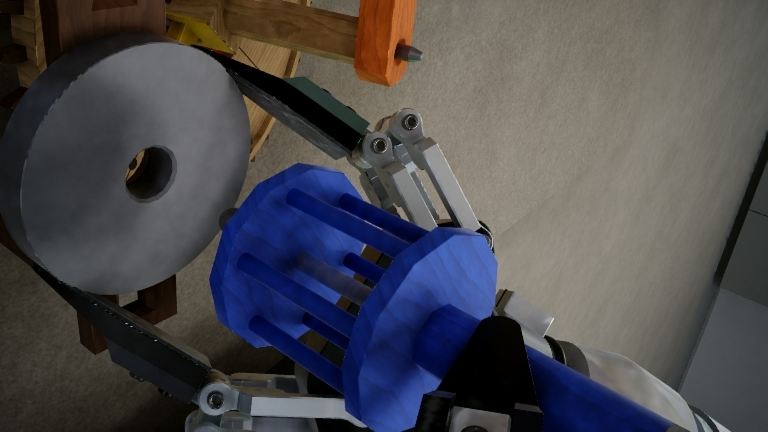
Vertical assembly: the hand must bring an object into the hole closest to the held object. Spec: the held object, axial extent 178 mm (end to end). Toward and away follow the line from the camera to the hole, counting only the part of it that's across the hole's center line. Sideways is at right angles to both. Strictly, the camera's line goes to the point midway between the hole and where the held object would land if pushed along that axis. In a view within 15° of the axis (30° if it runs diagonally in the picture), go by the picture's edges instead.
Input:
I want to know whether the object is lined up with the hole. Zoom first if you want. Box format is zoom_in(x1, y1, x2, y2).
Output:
zoom_in(50, 30, 330, 310)
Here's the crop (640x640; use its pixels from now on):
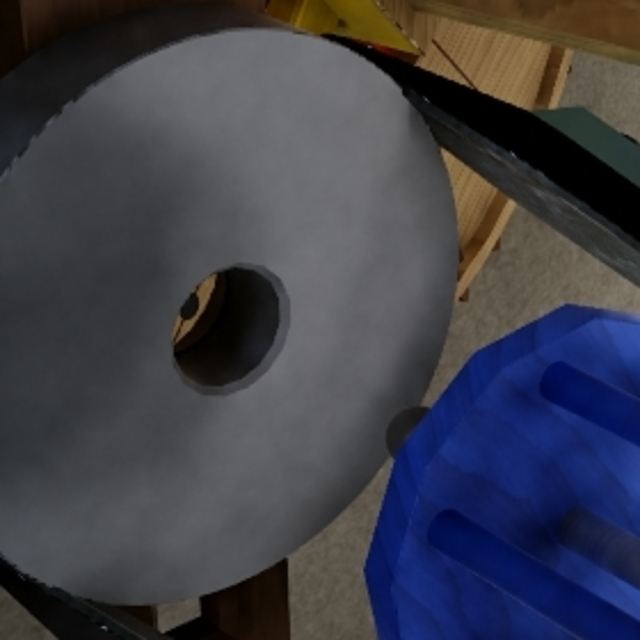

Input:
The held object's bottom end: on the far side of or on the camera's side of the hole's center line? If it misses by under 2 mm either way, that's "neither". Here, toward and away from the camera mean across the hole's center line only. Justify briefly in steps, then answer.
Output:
Leading end at (398, 426), hole at (232, 329)
Gap along the axis ≈ 30.7 mm
Pushed straight in, it lands at (245, 339)
Its miss has a component of 15.9 px away from the camera
Scale that way ≈ 5.8 px/mm
Offset = 15.9 / 5.8 = 2.7 mm
=> Far side

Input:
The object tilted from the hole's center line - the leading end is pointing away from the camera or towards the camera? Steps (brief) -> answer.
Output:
If it were straight, the object would be seen about 49° from end-on
It's seen about 44° from end-on
Its tail end leans 49 - 44 = 5° towards the camera, so its leading end points away from the camera
=> Away
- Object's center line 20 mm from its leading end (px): (504, 486)
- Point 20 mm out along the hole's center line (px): (329, 385)
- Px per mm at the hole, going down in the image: 7.6
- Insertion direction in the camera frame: [-0.77, -0.38, 0.51]
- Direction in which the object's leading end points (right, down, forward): [-0.74, -0.35, 0.57]
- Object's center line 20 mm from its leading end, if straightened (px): (510, 490)
